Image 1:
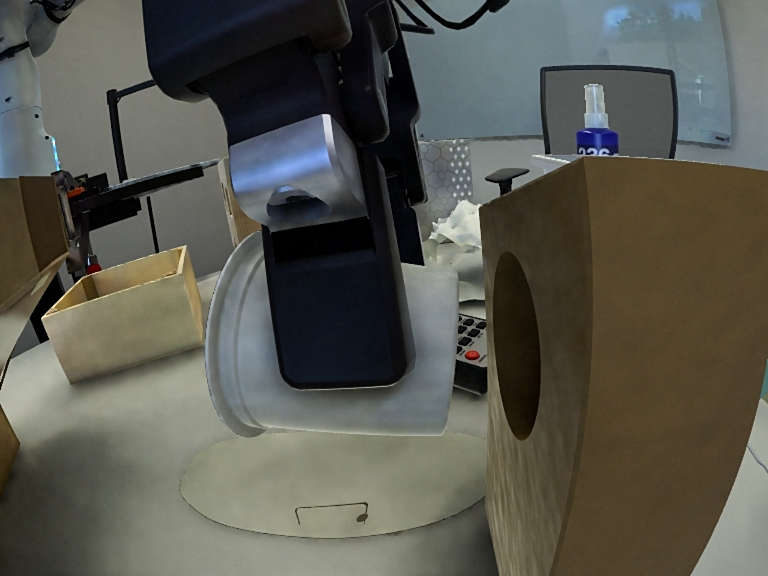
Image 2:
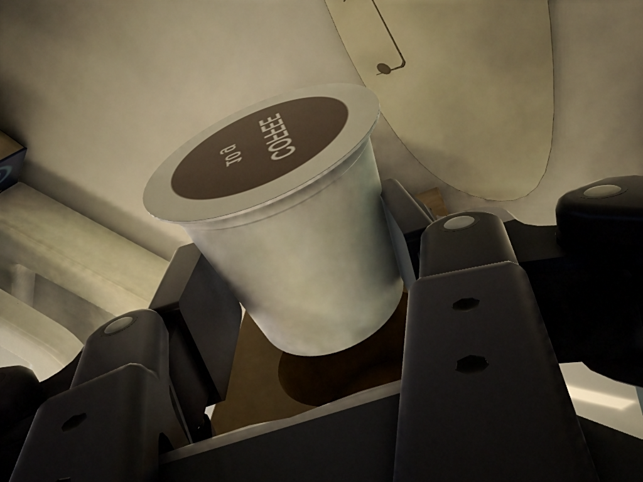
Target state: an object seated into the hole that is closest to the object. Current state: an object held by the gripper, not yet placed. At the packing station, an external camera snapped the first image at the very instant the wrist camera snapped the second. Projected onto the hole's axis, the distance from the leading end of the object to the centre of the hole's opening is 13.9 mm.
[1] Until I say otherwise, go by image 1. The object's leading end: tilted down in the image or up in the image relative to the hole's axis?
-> Down
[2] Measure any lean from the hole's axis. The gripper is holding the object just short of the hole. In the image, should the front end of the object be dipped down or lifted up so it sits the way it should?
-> up
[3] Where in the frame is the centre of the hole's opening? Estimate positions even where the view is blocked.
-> (511, 346)
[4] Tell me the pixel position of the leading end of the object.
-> (451, 353)
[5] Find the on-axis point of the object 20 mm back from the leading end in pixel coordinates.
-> (362, 345)
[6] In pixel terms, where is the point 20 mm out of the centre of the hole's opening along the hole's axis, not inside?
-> (423, 354)
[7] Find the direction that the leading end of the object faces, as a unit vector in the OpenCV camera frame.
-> [0.99, 0.07, -0.14]
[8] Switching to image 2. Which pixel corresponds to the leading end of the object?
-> (331, 299)
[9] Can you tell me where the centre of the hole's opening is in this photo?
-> (353, 341)
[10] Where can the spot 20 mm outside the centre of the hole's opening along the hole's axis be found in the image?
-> (322, 280)
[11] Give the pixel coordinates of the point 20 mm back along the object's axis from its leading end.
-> (302, 237)
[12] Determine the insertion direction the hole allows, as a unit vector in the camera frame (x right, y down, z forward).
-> [0.40, 0.82, 0.41]
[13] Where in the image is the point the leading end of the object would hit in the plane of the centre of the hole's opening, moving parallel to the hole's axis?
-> (352, 341)
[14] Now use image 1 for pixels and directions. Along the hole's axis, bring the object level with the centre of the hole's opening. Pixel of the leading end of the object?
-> (511, 347)
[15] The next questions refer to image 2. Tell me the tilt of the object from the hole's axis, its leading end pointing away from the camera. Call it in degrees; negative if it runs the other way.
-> 9
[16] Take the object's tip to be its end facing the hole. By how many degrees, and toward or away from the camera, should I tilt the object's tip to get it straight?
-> 9 degrees, toward the camera.
